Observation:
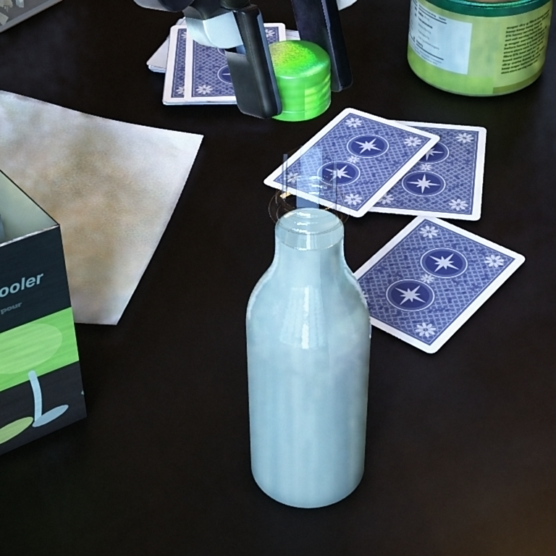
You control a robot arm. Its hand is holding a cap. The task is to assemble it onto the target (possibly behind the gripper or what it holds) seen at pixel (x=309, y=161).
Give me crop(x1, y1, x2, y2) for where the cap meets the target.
crop(170, 30, 390, 250)
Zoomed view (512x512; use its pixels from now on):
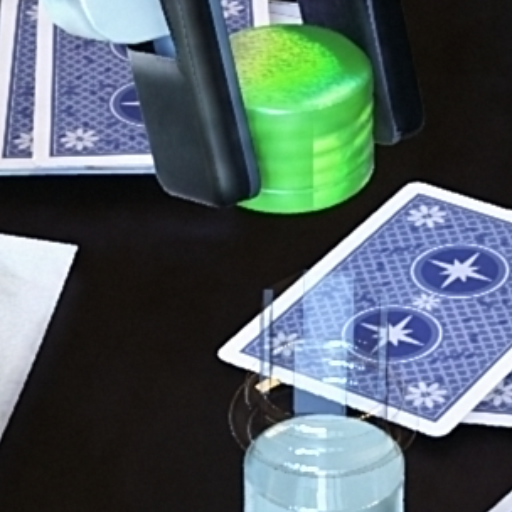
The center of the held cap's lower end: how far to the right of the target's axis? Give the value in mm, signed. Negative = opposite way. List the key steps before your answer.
Bottom at [287, 166], target at [325, 307]
Gap along the axis ≈ 19.0 mm
Pushed straight on, it lands at [287, 270]
Its miss has a component of 37.7 px to the left
Scale that way ≈ 6.57 px/mm
Offset = 37.7 / 6.57 = 5.7 mm
Answer: -5.7
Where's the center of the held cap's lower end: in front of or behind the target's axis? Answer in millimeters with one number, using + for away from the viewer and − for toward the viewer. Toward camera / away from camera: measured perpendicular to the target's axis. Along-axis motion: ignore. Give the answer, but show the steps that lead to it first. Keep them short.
Bottom at [287, 166], target at [325, 307]
Gap along the axis ≈ 19.0 mm
Pushed straight on, it lands at [287, 270]
Its miss has a component of 36.8 px away from the viewer
Scale that way ≈ 3.83 px/mm
Offset = 36.8 / 3.83 = 9.6 mm
Answer: 9.6
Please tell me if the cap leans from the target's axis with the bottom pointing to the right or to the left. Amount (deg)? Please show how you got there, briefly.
Bottom at [287, 166]
10 mm back along its center line: [286, 108]
If it were straight, that would be at [286, 109]
The difference has a component of 0.4 px to the left
At about 6.79 px/mm, that's 0.4 / 6.79 = 0.1 mm
Its upper end leans asin(0.1 / 10) = 1° that way, so its bottom points to the right
Answer: Right, 1°
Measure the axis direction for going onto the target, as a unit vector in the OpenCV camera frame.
[0.01, 0.75, 0.66]
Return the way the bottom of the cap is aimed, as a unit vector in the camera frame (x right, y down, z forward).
[0.02, 0.76, 0.65]
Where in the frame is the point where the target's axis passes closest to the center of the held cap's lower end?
[325, 202]
